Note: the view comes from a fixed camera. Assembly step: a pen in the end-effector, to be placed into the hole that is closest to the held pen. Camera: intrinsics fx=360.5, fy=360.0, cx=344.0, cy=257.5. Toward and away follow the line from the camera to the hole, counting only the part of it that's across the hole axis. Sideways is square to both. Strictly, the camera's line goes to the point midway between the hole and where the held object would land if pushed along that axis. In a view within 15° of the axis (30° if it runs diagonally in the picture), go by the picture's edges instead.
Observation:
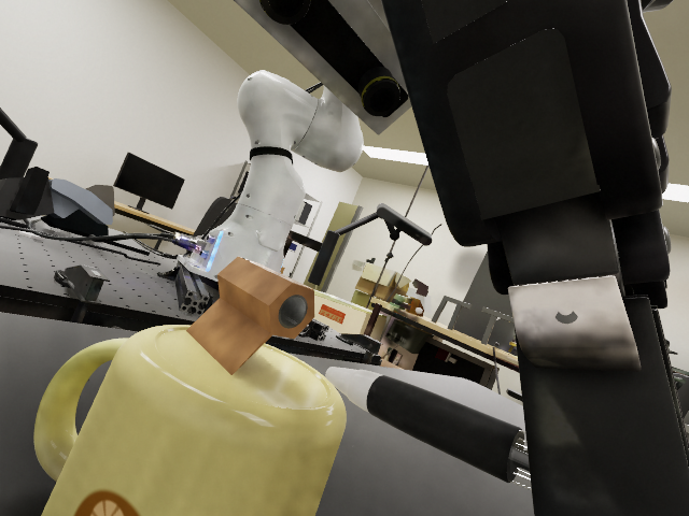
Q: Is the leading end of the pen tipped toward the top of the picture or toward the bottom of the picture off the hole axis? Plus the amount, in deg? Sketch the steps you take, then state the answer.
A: Leading end at (329, 373)
50 mm back along its center line: (499, 448)
If it were straight, that would be at (489, 484)
The difference has a component of 36.4 px toward the top of the picture
At about 5.09 px/mm, that's 36.4 / 5.09 = 7.2 mm
Its tail end leans asin(7.2 / 50) = 8° that way, so its leading end points toward the bottom of the picture
Answer: 8° down
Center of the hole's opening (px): (293, 311)
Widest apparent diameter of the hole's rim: 31 px
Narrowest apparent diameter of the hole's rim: 22 px
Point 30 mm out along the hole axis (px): (350, 344)

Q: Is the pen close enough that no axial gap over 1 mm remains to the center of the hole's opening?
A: No
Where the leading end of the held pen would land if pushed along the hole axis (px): (275, 335)
